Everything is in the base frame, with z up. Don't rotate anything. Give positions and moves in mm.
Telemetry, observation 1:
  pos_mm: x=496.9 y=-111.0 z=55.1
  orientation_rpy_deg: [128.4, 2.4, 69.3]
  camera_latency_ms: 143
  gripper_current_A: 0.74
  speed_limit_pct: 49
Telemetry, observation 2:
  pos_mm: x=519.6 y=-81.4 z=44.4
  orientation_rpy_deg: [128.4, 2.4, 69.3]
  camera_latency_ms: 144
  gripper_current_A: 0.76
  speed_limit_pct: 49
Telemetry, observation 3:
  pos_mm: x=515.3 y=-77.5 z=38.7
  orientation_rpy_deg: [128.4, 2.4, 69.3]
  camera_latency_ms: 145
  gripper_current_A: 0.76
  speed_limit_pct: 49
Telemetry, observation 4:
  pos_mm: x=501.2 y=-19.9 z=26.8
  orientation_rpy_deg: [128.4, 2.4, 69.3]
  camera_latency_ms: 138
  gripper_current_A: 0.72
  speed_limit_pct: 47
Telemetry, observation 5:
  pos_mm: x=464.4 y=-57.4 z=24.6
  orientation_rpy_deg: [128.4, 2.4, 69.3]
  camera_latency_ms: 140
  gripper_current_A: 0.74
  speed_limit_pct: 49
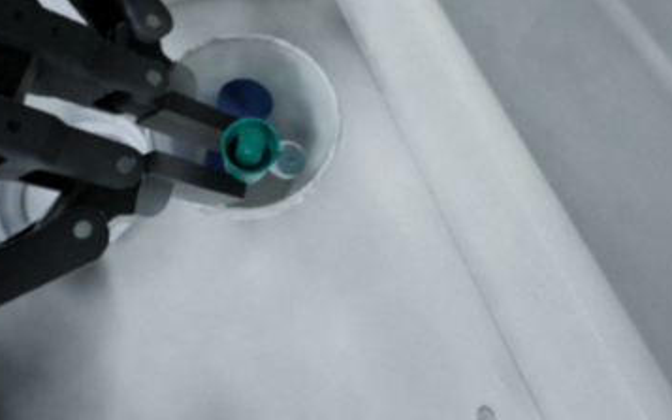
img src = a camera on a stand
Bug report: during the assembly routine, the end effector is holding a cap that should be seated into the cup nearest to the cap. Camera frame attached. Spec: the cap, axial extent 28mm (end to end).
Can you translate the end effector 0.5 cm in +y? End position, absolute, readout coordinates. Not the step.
x=464.4 y=-52.4 z=24.6
